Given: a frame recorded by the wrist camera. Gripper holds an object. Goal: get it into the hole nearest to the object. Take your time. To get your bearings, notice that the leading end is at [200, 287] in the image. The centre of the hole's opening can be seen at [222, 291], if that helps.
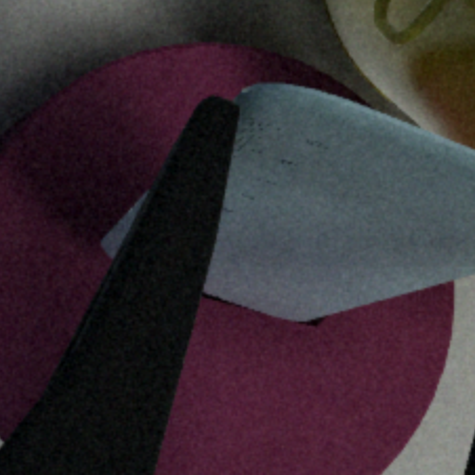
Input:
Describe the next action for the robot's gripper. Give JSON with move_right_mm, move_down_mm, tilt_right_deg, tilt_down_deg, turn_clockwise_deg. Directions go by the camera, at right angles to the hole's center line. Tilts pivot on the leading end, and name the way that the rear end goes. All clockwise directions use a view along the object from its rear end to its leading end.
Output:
{"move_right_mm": 5.3, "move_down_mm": 0.4, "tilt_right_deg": 1, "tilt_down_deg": 4, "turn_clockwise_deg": -4}

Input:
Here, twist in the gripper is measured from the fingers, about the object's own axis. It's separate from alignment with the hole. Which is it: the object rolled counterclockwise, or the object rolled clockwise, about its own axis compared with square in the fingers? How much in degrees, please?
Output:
clockwise, 2°
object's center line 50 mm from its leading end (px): [270, 252]
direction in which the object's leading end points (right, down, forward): [-0.32, 0.14, 0.94]
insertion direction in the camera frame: [-0.33, 0.07, 0.94]
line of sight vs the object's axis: 12°
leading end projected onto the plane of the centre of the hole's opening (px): [192, 288]
